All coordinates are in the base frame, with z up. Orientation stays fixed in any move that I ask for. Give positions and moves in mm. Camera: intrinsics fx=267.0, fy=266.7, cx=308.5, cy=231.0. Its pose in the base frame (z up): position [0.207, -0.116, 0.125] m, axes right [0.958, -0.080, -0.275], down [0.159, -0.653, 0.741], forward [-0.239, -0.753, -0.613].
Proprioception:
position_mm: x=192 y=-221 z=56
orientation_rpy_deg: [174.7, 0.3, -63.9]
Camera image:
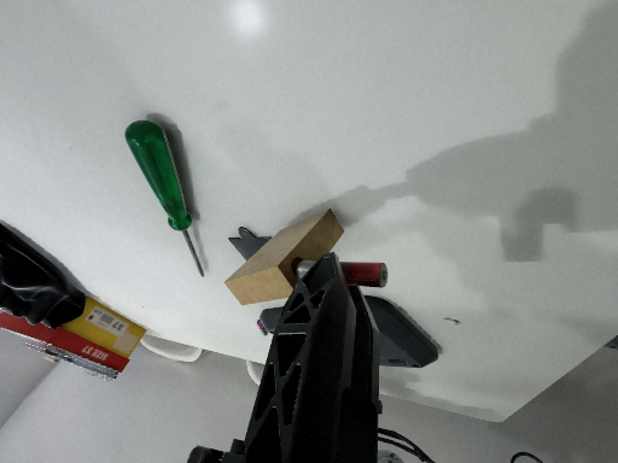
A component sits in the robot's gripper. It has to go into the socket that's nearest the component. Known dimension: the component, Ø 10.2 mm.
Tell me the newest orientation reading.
[174.7, 0.3, -63.9]

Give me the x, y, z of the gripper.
x=192 y=-221 z=56
